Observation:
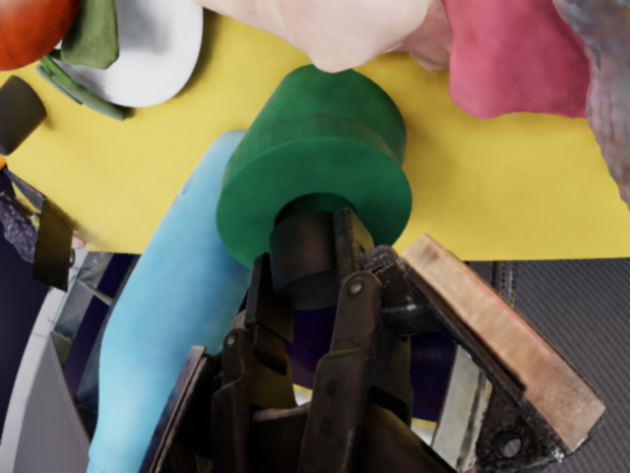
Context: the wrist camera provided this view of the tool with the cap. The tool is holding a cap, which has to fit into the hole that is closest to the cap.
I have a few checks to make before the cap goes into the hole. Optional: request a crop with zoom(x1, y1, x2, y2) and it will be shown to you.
zoom(220, 140, 400, 320)
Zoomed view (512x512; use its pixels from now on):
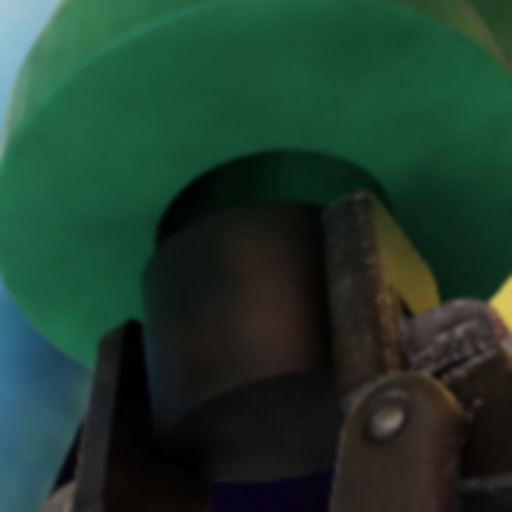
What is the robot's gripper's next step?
Swing the cap's tail end 3.3° left and 7.6° closer to the camera, pivoting on its leading end. Move the cap 3.8 mm right and 3.0 mm closer to the camera. Then push it straight in.
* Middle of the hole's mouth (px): (276, 243)
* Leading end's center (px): (257, 277)
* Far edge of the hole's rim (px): (287, 318)
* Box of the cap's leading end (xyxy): [139, 199, 372, 340]
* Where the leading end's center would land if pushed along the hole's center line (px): (254, 259)
